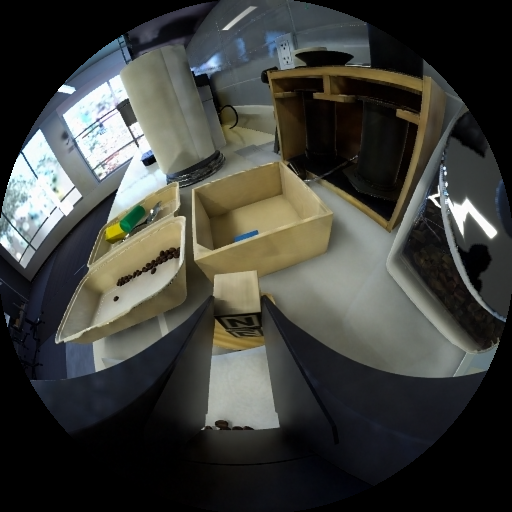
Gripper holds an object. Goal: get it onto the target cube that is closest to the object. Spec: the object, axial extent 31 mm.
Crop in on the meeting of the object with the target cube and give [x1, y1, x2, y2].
[210, 260, 310, 360]
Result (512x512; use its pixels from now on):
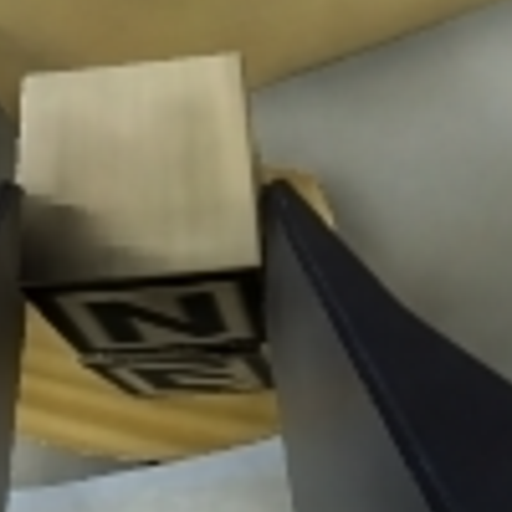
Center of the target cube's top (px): [164, 268]
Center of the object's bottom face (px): [173, 258]
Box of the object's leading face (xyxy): [79, 161, 280, 359]
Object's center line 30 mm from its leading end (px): [135, 165]
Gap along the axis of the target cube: 0.52 cm
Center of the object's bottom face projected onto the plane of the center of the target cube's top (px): [182, 268]
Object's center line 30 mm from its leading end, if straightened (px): [112, 180]

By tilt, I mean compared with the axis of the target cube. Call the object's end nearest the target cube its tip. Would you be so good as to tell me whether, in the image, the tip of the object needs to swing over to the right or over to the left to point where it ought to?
It needs to swing 5° over to the right.

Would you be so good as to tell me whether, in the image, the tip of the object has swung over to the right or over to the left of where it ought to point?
It has swung 5° over to the left.

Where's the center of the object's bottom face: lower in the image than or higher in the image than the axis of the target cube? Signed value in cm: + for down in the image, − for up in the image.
0.02

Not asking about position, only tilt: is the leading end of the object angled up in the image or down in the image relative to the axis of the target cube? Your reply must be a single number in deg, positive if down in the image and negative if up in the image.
4

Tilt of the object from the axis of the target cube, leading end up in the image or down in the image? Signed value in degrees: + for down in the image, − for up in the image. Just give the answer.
4

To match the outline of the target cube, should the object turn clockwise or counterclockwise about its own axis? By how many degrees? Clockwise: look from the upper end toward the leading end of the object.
Clockwise, 3 deg

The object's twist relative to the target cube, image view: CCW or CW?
CCW
